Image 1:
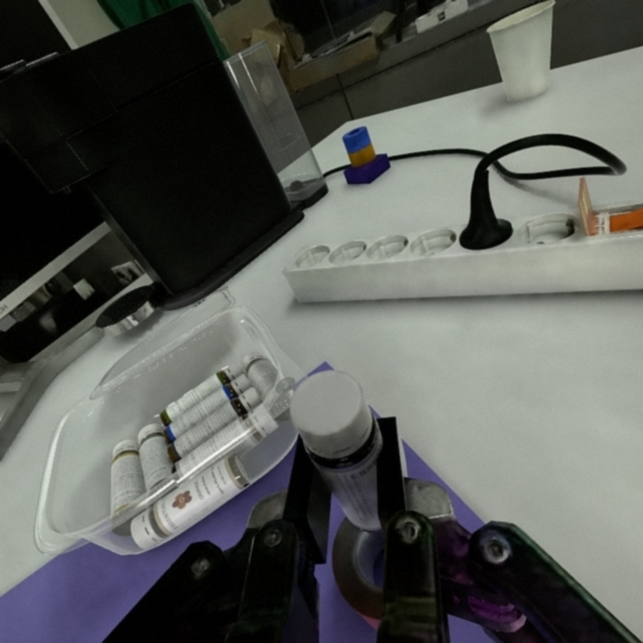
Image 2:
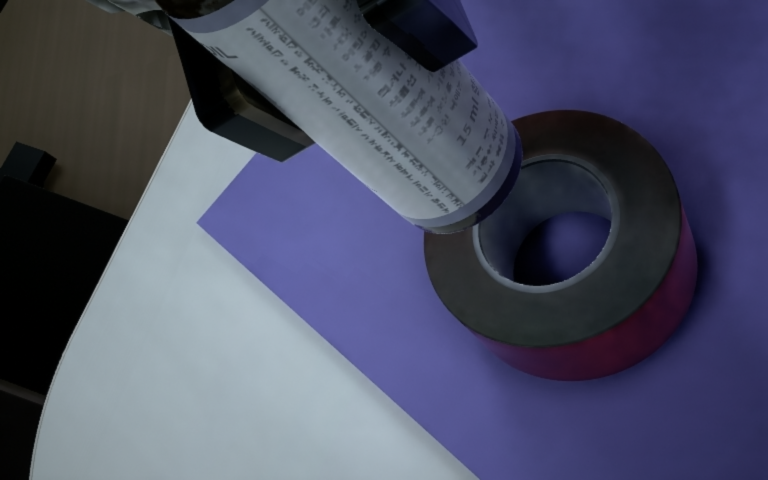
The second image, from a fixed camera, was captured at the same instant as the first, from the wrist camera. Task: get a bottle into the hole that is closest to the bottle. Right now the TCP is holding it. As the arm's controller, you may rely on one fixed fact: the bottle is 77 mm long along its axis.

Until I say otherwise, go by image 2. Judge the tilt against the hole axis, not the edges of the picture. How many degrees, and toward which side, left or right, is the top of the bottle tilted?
10 degrees, left
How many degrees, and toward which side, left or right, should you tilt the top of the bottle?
10 degrees, right
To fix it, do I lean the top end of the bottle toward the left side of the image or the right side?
Right side
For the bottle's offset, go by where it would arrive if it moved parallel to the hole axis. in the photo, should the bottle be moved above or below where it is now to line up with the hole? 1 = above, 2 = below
1
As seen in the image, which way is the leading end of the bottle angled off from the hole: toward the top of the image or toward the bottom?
bottom
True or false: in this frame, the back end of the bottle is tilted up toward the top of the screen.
True
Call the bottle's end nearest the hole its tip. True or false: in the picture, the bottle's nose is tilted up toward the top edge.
False
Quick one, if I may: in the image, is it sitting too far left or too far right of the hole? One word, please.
left
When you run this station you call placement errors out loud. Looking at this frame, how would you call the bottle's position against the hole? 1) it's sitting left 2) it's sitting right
1
